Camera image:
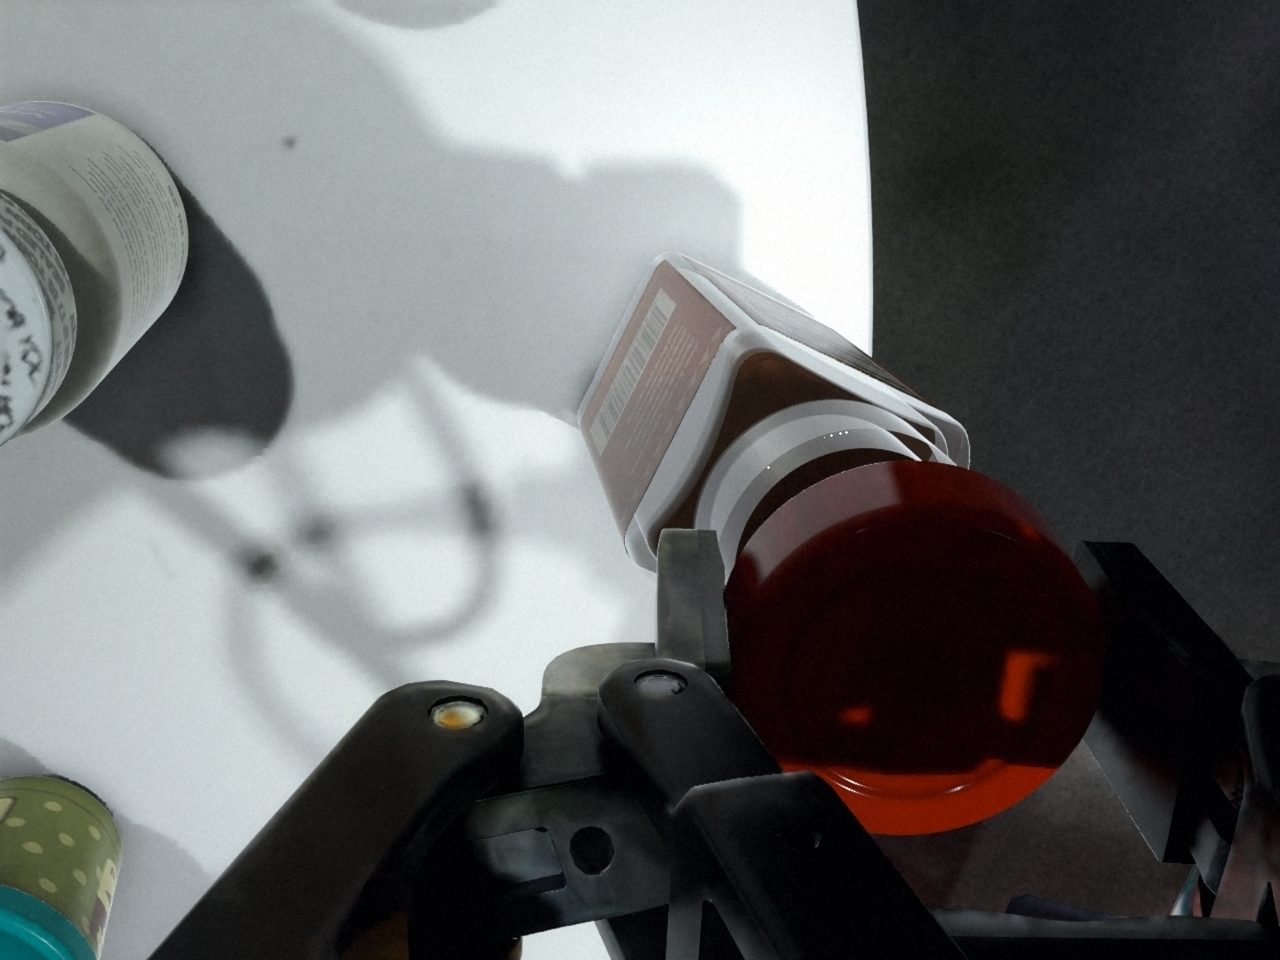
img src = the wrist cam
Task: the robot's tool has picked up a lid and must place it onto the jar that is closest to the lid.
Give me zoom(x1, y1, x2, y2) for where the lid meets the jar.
zoom(610, 330, 1170, 890)
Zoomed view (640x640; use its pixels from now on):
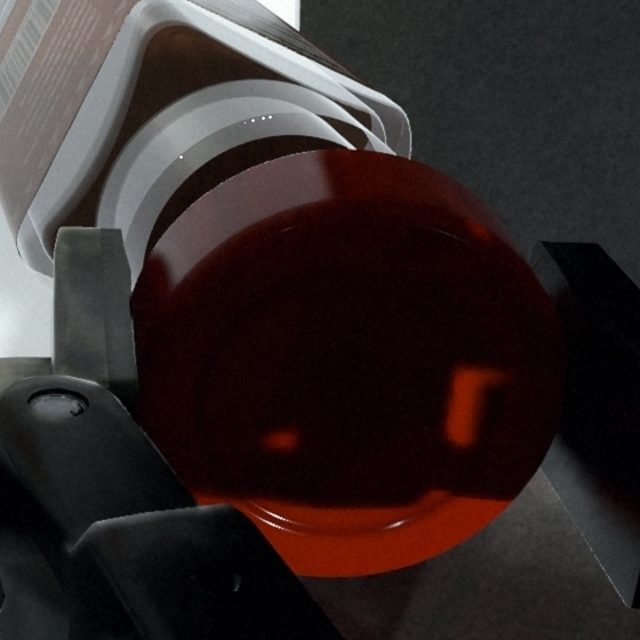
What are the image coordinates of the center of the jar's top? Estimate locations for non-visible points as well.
[278, 269]
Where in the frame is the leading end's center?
[326, 337]
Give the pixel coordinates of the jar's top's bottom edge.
[270, 416]
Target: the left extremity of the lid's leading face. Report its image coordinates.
[122, 336]
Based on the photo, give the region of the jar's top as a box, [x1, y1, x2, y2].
[120, 113, 433, 414]
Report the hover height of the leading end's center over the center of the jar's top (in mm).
15.7 mm
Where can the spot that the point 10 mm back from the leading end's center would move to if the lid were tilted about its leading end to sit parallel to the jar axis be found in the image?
[358, 377]
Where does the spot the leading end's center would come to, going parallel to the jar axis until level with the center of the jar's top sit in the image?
[283, 282]
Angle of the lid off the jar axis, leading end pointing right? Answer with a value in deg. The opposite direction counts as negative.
8
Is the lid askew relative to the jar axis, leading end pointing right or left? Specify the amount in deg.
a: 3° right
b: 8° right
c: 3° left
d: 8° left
b
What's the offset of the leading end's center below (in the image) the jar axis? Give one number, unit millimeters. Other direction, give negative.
1.7
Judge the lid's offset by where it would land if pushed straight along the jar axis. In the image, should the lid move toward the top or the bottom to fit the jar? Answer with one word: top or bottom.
top
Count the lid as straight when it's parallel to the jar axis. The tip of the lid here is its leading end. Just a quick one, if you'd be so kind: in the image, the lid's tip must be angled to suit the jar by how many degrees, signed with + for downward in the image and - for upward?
+4°
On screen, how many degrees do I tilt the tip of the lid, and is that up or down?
4°, down
